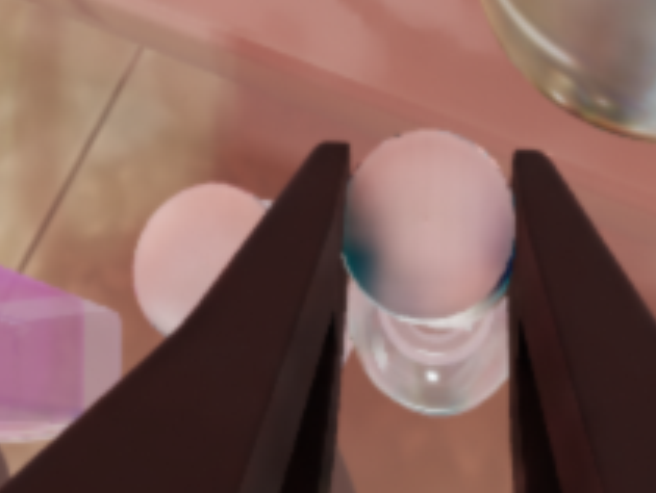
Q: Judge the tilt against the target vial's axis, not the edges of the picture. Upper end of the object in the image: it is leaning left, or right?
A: left

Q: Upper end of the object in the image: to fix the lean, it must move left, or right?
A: right

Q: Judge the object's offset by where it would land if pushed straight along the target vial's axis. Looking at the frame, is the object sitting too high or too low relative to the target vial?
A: Too high

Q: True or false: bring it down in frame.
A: True

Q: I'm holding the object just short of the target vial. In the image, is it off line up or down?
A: up

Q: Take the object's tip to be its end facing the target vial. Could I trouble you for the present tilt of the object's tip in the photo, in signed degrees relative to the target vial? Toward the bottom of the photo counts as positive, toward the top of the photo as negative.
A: -3°

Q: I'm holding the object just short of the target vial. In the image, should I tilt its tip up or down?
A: Down

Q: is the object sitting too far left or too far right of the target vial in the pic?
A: too far right
